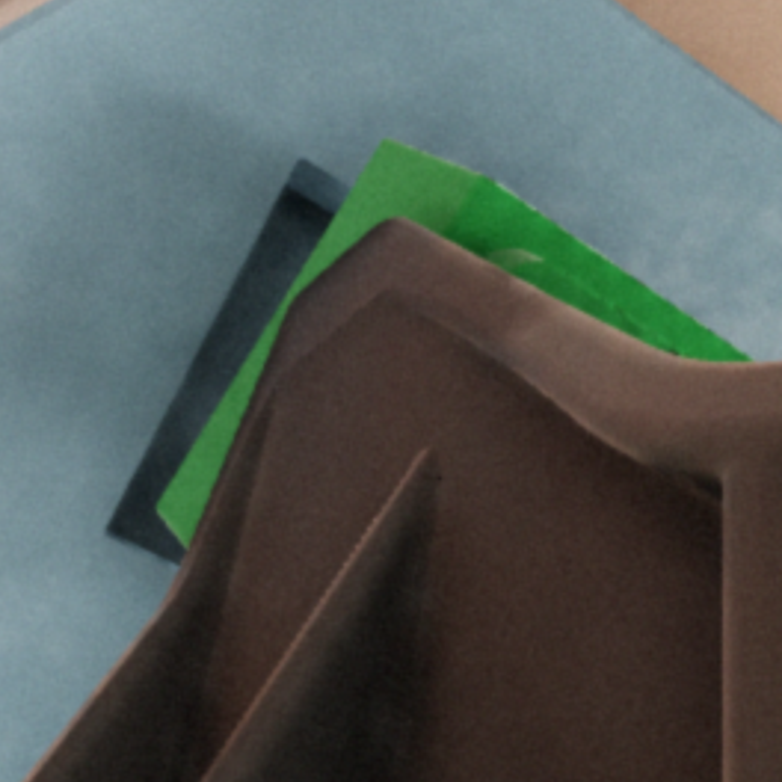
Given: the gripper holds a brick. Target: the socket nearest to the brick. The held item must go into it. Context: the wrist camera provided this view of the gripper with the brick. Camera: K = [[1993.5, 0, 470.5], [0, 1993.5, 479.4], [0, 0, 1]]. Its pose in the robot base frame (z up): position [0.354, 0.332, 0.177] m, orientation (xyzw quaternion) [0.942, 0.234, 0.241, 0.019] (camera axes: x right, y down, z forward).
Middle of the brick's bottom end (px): [437, 425]
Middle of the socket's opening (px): [372, 438]
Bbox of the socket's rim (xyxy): [102, 155, 614, 699]
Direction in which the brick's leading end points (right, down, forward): [-0.37, -0.28, 0.88]
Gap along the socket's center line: 10.0 mm
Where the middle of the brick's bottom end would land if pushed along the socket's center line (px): [383, 409]
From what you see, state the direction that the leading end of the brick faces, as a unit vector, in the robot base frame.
[0.00, 0.15, -0.99]
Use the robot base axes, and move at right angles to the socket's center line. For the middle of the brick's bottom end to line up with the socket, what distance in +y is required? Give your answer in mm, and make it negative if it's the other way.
-2.4
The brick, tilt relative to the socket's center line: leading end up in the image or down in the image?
Up
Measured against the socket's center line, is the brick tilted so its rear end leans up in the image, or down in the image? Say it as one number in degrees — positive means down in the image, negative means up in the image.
9
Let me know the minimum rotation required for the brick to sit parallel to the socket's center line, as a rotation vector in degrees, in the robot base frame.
[-9, 0, 0]
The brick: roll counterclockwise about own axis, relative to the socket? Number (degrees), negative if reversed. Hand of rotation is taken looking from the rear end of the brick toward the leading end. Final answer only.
-1
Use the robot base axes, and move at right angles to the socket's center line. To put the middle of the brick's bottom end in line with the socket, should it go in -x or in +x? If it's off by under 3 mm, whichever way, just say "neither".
neither
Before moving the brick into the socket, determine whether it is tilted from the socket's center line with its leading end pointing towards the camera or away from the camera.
Away
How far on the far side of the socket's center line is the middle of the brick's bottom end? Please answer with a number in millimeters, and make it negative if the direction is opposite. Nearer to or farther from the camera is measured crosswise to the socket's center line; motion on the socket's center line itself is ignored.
0.2
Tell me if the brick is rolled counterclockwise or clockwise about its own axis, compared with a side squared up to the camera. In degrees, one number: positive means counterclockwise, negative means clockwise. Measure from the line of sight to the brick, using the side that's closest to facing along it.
4
